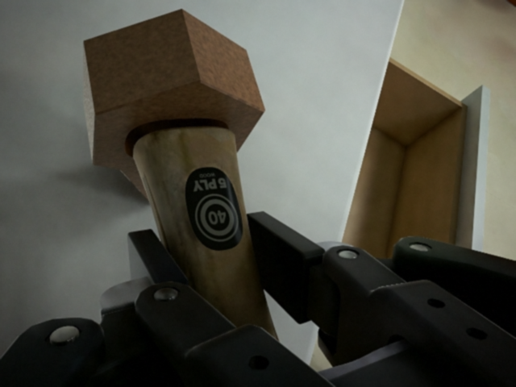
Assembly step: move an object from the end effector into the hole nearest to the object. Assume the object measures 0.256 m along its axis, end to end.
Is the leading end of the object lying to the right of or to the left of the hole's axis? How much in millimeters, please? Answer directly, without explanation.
Right, 1.8 mm
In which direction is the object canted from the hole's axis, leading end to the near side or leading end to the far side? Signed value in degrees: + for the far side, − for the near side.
-1
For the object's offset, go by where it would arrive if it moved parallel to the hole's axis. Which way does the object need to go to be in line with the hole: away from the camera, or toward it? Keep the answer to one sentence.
It needs to go away from the camera.
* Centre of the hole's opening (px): (178,139)
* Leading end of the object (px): (184,142)
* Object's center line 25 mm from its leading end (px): (199,211)
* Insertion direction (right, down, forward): [-0.26, -0.91, 0.32]
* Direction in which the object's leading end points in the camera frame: [-0.25, -0.92, 0.30]
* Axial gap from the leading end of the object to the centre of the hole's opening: 3.0 mm
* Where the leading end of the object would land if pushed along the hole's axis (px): (182,134)
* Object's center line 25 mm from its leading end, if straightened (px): (200,210)
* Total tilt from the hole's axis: 2 deg
